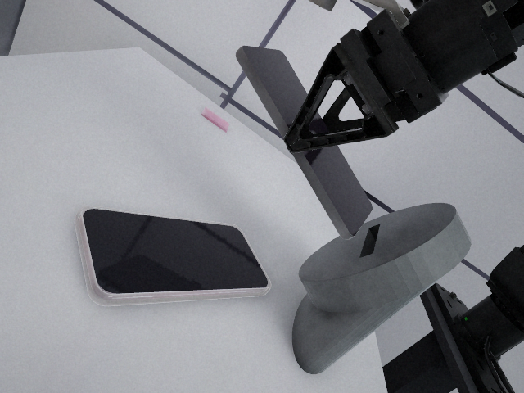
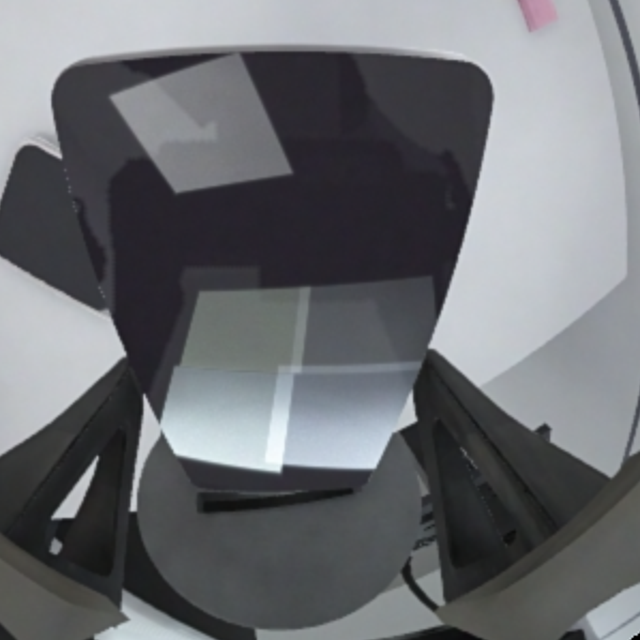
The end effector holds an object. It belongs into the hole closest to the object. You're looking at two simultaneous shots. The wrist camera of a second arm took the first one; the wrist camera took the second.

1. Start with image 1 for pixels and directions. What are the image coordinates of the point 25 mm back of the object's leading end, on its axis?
[345, 198]
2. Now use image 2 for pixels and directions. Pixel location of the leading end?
[280, 483]
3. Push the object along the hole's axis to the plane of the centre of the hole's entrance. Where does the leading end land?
[279, 491]
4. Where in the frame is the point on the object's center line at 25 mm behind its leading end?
[279, 463]
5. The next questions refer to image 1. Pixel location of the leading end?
[360, 224]
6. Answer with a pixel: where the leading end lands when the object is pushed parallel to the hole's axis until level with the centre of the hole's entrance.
[368, 239]
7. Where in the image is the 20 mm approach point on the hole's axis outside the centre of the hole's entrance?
[360, 217]
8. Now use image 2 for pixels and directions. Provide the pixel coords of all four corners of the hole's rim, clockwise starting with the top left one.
[195, 492], [357, 471], [363, 491], [196, 513]
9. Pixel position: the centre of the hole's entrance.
[279, 496]
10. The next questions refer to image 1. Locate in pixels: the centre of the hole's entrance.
[370, 239]
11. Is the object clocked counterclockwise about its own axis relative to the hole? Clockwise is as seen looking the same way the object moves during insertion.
no
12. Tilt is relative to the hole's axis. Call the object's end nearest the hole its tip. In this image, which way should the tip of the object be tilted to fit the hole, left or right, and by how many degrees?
Left, 3 degrees
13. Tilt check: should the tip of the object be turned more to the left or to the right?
left
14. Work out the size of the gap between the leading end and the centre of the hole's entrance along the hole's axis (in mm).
14.7
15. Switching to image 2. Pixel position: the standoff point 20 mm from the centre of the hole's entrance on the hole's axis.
[280, 485]
